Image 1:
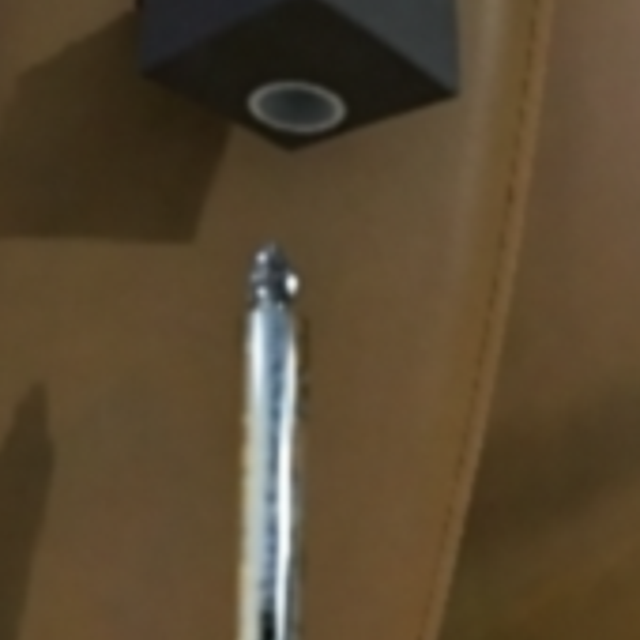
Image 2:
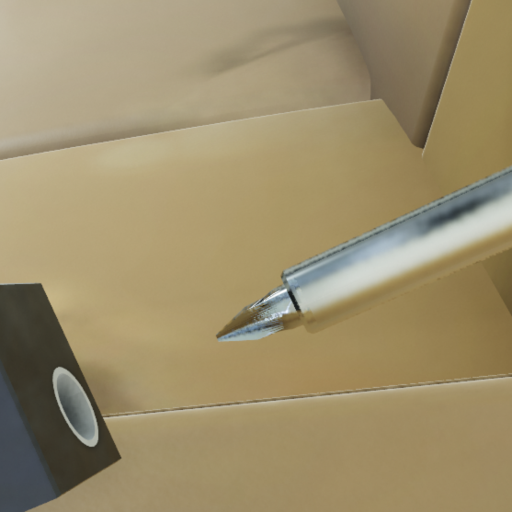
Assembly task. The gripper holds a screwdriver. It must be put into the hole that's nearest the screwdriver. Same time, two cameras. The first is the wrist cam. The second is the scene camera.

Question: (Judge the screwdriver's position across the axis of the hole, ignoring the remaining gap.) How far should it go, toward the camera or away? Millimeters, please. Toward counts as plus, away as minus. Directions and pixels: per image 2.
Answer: -4.2 mm
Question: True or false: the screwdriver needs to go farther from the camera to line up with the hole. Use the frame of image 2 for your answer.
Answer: True
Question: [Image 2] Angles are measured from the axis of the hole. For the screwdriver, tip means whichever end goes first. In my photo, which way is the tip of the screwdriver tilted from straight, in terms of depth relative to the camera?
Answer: Toward the camera
